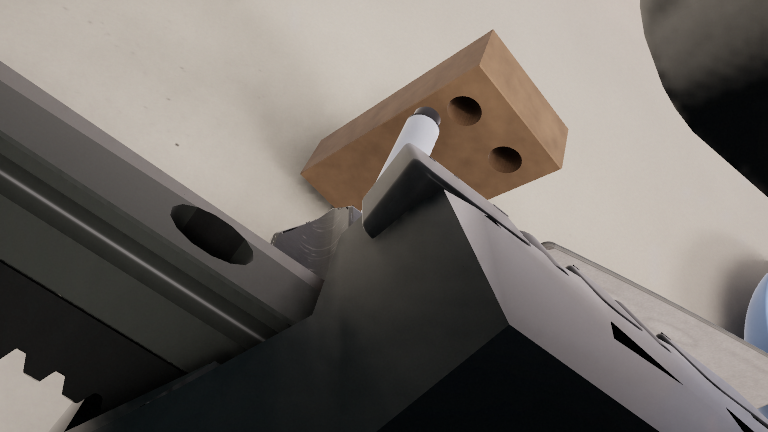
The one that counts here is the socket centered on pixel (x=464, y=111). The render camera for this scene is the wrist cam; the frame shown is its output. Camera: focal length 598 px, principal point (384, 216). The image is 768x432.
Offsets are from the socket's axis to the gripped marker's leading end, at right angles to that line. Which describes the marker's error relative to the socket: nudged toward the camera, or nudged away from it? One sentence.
It's nudged toward the camera.
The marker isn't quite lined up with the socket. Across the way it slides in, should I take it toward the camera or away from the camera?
away
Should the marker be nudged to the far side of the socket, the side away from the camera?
Yes
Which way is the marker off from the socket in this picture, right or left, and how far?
Left, 8.8 mm
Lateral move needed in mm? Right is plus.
8.8 mm
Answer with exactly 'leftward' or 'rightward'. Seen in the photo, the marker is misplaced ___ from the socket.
leftward
